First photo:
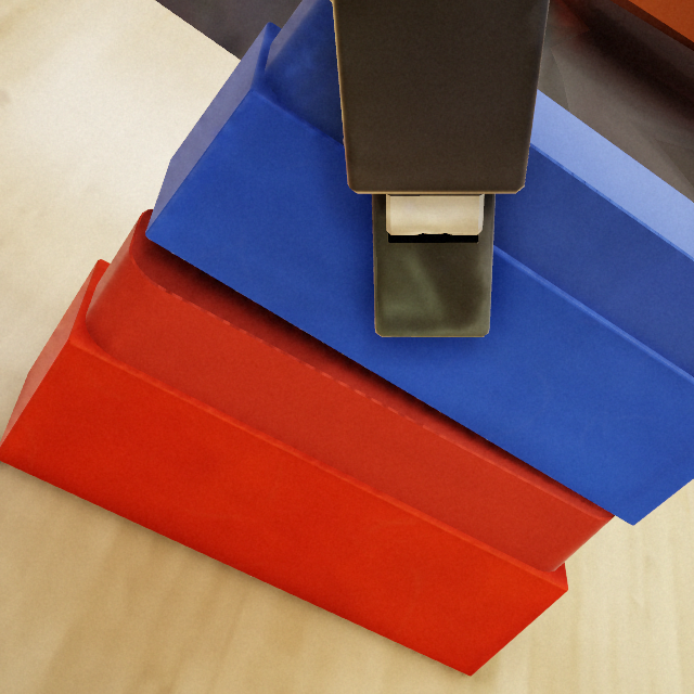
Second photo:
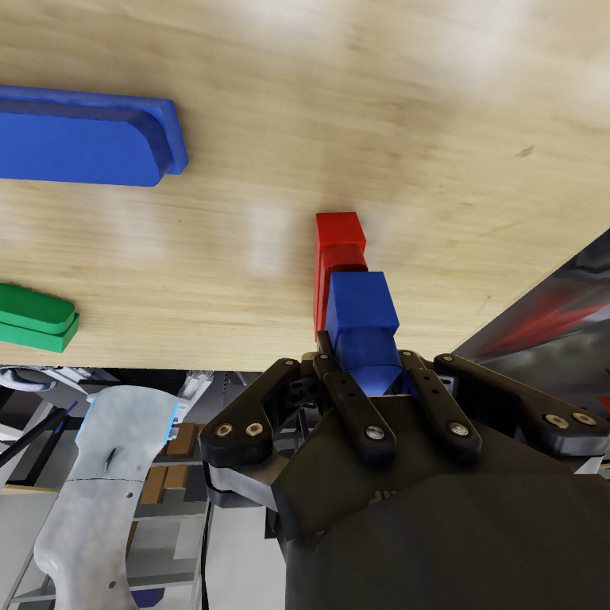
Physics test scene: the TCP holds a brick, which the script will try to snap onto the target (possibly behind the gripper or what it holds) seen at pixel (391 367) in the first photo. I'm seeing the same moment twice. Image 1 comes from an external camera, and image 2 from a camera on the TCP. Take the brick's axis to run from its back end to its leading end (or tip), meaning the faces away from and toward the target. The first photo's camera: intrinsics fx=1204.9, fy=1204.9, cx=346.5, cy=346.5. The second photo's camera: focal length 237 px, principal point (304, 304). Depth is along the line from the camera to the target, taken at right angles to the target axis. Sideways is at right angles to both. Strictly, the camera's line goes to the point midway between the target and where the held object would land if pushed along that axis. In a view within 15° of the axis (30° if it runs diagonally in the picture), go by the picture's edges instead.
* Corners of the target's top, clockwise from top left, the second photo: (324, 264), (371, 262), (346, 358), (317, 359)
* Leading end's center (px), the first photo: (409, 348)
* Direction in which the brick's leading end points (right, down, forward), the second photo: [-0.02, -0.79, 0.61]
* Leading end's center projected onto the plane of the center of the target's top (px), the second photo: (343, 324)
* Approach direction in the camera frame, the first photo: [-0.54, 0.66, 0.51]
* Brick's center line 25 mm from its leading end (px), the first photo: (483, 272)
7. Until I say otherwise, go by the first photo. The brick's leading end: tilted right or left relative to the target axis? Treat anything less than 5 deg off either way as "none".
none
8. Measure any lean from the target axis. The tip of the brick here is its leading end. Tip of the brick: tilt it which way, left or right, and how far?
3° to the right
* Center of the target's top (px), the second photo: (338, 322)
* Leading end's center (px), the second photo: (344, 327)
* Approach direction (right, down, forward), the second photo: [-0.04, -0.76, 0.64]
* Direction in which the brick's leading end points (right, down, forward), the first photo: [-0.58, 0.63, 0.52]
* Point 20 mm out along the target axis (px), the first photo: (446, 304)
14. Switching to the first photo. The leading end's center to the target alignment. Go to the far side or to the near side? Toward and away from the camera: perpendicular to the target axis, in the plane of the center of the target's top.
Near side
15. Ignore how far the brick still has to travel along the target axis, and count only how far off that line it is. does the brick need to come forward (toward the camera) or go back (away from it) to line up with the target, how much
forward, 5 mm
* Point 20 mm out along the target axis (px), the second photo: (341, 344)
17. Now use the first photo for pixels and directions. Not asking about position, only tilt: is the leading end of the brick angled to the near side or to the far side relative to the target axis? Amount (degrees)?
0 deg
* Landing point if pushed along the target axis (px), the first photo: (400, 359)
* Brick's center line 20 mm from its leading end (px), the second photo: (347, 350)
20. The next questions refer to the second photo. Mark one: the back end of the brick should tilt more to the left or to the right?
right
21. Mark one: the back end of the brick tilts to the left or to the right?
left
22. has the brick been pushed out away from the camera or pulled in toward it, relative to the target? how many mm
pushed out away from the camera, 3 mm
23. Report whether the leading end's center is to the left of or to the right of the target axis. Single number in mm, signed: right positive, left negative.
4
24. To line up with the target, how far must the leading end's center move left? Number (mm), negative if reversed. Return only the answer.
4
